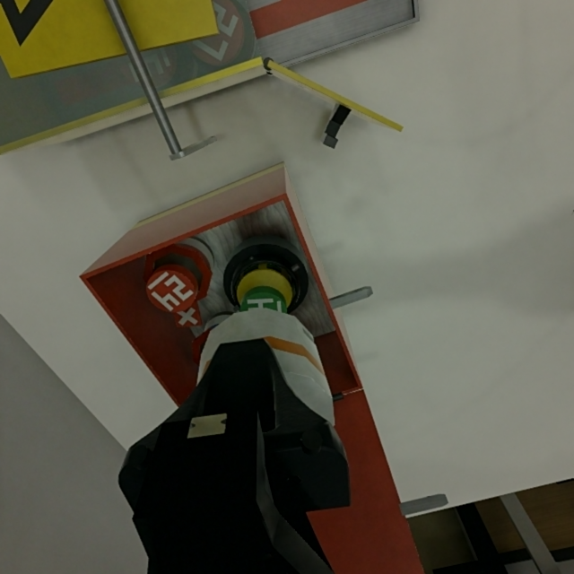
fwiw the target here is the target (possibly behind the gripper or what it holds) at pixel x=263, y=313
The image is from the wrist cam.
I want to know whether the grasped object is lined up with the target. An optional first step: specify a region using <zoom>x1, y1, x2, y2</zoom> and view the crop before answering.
<zoom>180, 240, 380, 440</zoom>
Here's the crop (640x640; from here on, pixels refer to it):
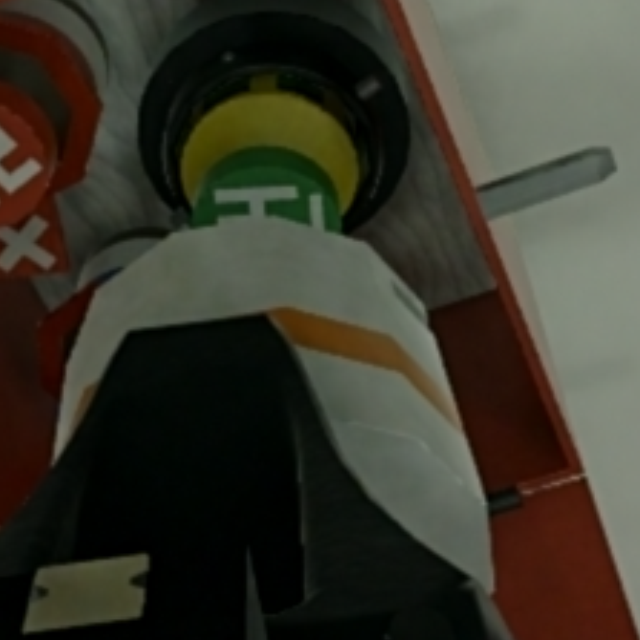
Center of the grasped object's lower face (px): (253, 371)
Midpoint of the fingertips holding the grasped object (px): (258, 527)
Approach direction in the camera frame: [-0.02, -0.47, 0.88]
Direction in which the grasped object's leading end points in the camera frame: [-0.12, -0.46, 0.88]
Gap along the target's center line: 52 mm
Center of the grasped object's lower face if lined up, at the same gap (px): (255, 390)
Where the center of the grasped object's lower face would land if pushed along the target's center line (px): (264, 216)
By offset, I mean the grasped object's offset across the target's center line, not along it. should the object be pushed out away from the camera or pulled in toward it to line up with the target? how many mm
pushed out away from the camera, 4 mm
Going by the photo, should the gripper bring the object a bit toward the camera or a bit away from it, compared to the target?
A bit away from the camera, 4 mm.
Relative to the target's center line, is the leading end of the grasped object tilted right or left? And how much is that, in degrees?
6° left
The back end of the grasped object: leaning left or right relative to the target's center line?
Right
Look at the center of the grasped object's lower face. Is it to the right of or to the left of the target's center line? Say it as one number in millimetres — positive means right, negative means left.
0
